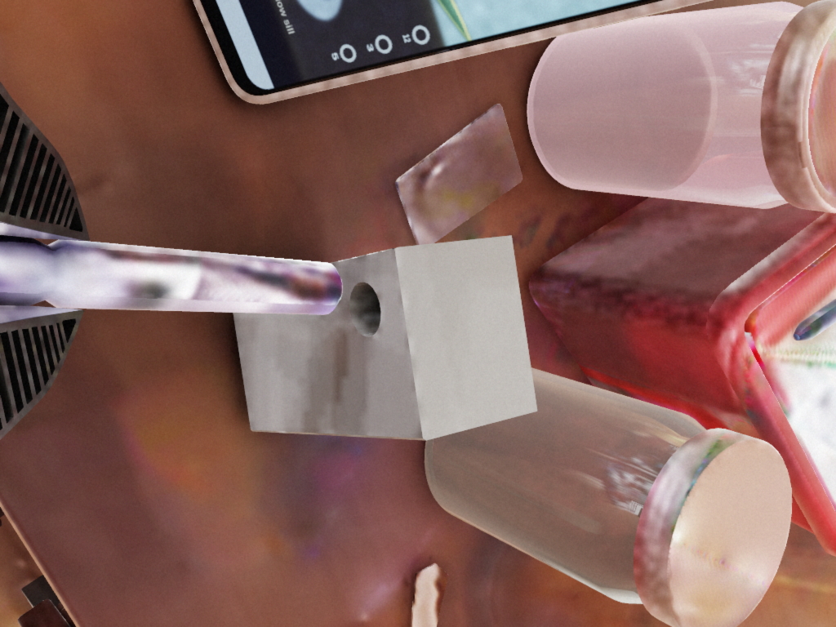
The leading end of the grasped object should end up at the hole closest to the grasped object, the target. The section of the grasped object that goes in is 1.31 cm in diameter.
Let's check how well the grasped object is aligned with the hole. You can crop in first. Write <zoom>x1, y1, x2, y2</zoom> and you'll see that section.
<zoom>170, 110, 470, 410</zoom>
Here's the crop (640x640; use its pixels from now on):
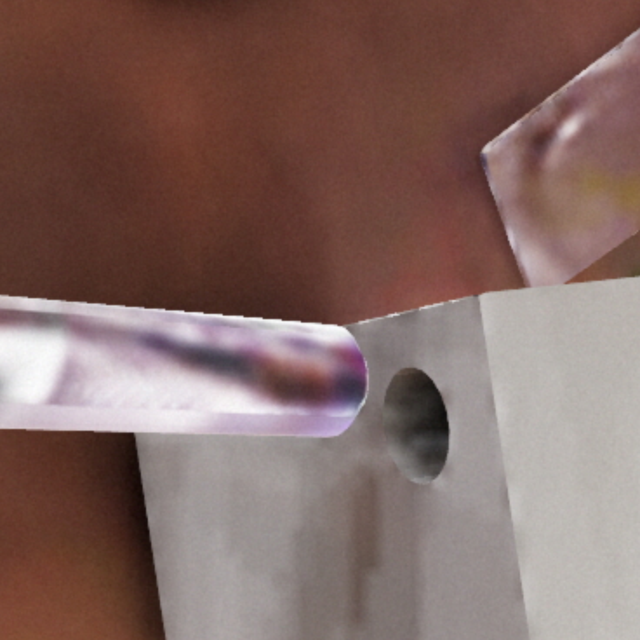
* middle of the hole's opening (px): [415, 425]
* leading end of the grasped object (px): [348, 382]
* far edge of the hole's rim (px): [383, 429]
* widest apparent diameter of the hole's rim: 118 px
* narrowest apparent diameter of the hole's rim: 65 px
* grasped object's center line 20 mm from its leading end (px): [201, 373]
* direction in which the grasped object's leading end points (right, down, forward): [0.76, 0.03, 0.65]
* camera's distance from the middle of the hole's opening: 23.4 cm
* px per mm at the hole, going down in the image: 8.6
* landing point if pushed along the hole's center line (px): [387, 377]
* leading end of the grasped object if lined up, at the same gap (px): [376, 431]
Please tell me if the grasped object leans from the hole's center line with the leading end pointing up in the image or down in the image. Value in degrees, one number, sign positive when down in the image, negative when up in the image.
9
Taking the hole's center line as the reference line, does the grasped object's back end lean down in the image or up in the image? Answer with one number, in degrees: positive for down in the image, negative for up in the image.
-9
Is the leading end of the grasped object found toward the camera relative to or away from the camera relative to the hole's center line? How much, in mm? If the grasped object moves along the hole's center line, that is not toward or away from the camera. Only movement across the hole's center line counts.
5 mm away
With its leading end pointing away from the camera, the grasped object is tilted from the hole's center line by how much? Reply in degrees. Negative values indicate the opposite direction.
4
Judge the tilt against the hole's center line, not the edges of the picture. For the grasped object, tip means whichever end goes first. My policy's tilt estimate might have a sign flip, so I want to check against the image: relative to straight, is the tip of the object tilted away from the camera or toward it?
The tip is tilted away from the camera.
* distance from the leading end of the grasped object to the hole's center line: 8 mm
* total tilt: 10°
